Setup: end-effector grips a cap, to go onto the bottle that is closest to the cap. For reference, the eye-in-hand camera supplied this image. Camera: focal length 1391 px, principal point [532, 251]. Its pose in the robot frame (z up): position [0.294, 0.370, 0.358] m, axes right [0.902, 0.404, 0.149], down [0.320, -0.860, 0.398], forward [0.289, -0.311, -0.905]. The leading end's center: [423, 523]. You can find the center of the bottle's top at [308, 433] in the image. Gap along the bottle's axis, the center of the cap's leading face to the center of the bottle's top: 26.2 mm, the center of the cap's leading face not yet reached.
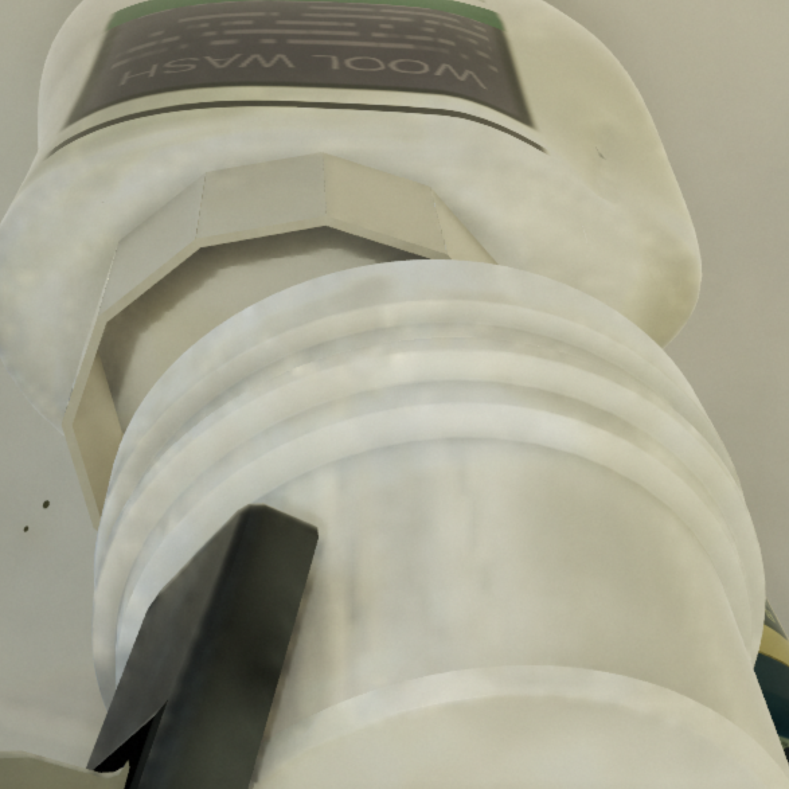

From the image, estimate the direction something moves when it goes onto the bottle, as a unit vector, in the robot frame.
[0.00, 0.00, -1.00]
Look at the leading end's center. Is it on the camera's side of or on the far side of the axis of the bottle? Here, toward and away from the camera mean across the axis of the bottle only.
Camera's side
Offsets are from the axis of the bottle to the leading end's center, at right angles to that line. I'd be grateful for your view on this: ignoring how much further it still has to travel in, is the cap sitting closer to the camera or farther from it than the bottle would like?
closer
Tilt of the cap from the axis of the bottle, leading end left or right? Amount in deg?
0°
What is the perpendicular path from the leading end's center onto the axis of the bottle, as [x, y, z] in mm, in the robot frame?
[-12.1, -7.2, 0.0]
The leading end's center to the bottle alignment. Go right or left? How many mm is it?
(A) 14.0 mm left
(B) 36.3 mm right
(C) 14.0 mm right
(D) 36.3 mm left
A
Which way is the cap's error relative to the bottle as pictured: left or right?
Right
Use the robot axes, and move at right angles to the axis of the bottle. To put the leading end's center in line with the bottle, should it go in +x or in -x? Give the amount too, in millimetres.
-x, 12.1 mm
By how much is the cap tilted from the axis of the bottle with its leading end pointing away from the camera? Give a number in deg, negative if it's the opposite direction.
0
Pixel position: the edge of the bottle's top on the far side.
[325, 623]
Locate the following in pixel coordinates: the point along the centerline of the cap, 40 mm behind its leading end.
[454, 760]
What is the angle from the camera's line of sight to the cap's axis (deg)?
34°
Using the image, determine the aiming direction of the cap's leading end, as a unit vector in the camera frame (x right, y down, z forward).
[-0.14, -0.39, 0.91]
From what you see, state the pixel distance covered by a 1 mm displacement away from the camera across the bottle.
6.2
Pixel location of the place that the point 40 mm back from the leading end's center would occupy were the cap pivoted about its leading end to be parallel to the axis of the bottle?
[456, 761]
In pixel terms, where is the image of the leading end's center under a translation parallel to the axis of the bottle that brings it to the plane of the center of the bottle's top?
[409, 415]
